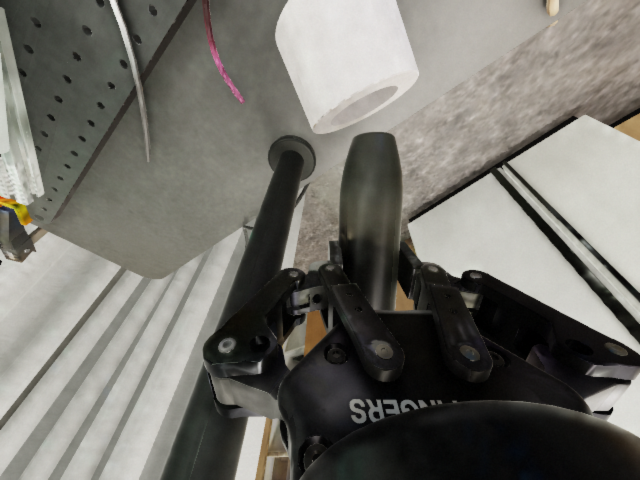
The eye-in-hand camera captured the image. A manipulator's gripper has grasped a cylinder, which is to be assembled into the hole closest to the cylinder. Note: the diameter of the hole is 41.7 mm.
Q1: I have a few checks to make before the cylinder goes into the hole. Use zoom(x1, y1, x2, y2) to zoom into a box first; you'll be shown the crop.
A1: zoom(230, 30, 540, 340)
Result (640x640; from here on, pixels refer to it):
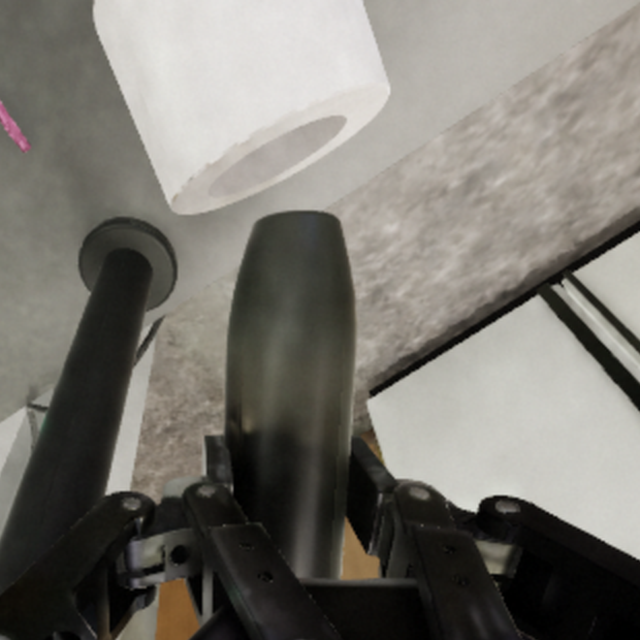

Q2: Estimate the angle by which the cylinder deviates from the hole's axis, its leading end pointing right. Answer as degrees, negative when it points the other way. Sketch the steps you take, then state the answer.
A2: Leading end at x=296, y=219
50 mm back along its center line: x=288, y=390
If it were straight, that would be at x=354, y=376
The difference has a component of 65.5 px left
At about 3.36 px/mm, that's 65.5 / 3.36 = 19.5 mm
Its rear end leans asin(19.5 / 50) = 23° that way, so its leading end points right
Answer: 23

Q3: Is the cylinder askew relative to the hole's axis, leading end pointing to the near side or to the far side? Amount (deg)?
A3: far side, 8 deg
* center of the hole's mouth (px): x=274, y=160
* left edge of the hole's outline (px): x=208, y=196
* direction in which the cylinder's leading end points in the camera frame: [0.01, -0.98, -0.17]
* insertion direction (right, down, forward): [-0.40, -0.90, -0.18]
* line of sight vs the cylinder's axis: 77 deg
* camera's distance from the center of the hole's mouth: 16.4 cm
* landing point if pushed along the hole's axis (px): x=274, y=160
